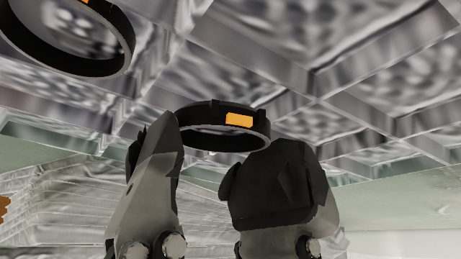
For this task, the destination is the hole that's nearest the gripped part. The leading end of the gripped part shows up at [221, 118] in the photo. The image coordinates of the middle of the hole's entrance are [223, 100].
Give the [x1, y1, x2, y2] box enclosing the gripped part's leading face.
[175, 99, 267, 131]
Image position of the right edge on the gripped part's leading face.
[267, 121]
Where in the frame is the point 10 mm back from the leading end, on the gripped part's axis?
[220, 138]
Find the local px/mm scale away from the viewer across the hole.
1.1
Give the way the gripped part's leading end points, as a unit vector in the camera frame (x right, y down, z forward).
[0.06, -0.95, 0.30]
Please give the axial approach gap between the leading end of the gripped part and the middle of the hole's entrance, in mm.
9.5 mm
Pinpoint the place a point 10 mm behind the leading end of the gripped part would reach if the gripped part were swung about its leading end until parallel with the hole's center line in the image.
[219, 137]
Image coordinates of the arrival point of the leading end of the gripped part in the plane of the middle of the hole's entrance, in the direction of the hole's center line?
[223, 101]
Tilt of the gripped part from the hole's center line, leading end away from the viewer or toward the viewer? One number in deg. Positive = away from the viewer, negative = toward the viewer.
-8
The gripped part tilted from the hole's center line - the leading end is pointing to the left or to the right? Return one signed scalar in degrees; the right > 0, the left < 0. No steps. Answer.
-1
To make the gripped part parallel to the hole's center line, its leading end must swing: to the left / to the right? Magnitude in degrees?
right, 1 degree
